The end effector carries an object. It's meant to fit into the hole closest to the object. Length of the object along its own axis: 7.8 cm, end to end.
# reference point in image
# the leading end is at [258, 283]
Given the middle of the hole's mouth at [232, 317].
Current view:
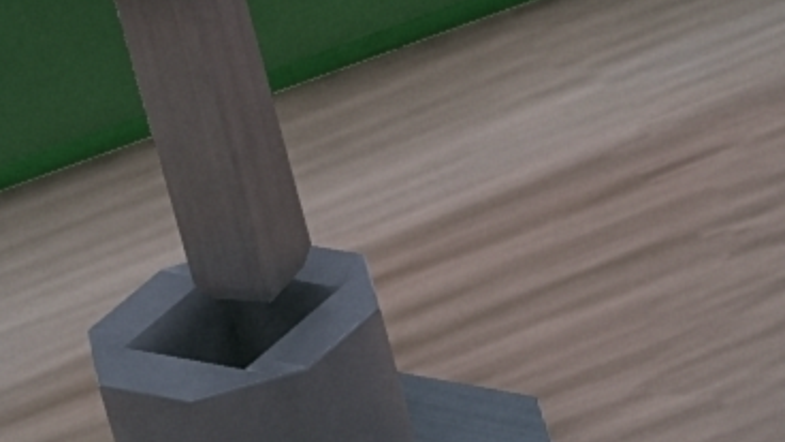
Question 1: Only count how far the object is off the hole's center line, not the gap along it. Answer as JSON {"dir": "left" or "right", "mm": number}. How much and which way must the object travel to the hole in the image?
{"dir": "left", "mm": 2.8}
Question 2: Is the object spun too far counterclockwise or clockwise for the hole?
Counterclockwise
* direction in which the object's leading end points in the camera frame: [0.23, 0.87, 0.44]
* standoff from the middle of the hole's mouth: 2.0 mm
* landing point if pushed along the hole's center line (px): [263, 304]
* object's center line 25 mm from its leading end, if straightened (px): [184, 20]
